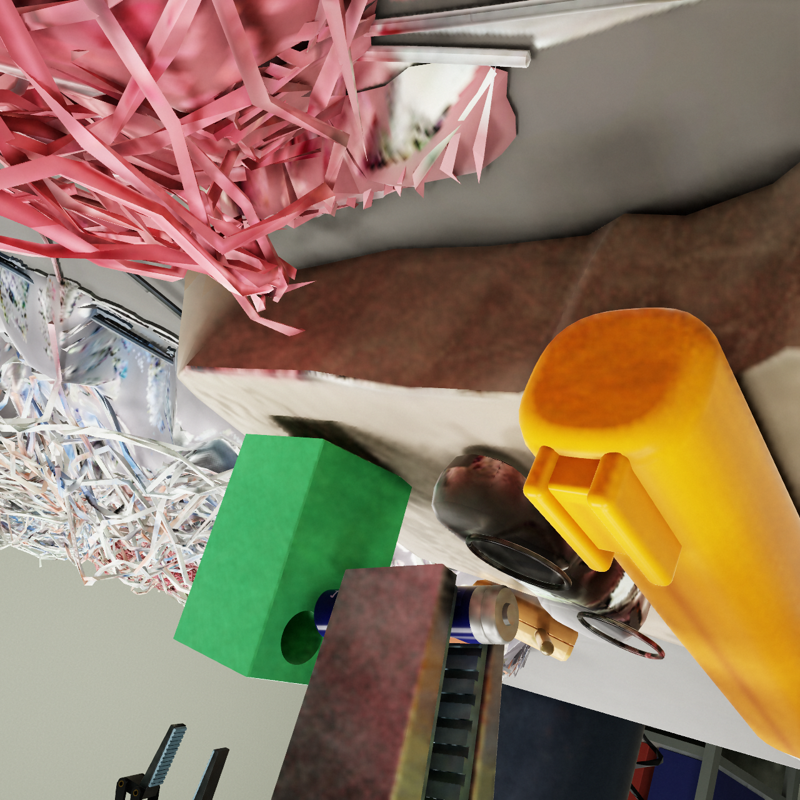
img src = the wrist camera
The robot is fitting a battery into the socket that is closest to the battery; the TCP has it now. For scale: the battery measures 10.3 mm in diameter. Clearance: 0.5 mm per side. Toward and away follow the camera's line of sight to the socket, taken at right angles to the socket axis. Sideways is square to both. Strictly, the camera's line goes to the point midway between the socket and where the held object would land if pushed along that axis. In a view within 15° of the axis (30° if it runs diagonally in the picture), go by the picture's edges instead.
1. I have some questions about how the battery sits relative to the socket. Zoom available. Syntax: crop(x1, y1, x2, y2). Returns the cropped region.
crop(240, 520, 410, 690)
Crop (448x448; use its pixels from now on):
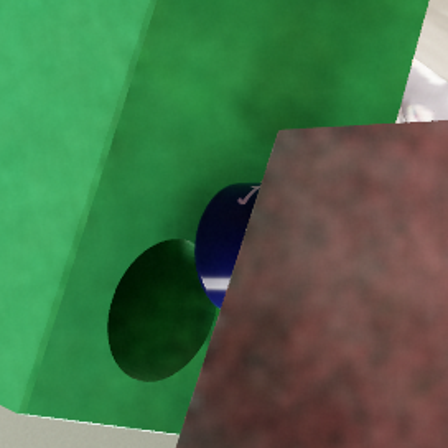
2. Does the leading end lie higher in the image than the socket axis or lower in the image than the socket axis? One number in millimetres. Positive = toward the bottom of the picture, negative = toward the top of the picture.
-6
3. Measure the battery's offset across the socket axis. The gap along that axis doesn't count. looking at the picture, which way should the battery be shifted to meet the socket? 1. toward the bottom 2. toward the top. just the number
1
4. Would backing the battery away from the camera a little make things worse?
Yes
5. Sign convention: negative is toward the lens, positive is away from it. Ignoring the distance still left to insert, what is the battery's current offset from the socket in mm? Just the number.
2
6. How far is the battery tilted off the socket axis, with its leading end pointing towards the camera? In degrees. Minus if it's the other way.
+2
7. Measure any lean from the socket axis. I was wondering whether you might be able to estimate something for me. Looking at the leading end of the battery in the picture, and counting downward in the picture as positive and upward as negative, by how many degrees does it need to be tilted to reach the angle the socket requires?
-13°
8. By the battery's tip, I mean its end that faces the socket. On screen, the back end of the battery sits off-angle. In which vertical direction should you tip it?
Down
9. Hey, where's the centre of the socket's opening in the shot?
(164, 309)
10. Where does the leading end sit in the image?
(233, 247)
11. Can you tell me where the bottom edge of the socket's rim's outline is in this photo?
(137, 380)
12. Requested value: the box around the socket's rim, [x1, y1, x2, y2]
[107, 239, 217, 381]
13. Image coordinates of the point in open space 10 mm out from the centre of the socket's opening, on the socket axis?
(244, 342)
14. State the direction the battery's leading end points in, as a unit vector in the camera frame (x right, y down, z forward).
[-0.80, 0.18, 0.56]
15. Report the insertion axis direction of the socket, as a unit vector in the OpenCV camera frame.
[-0.72, 0.00, 0.69]
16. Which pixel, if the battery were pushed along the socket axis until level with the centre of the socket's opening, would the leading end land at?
(213, 240)
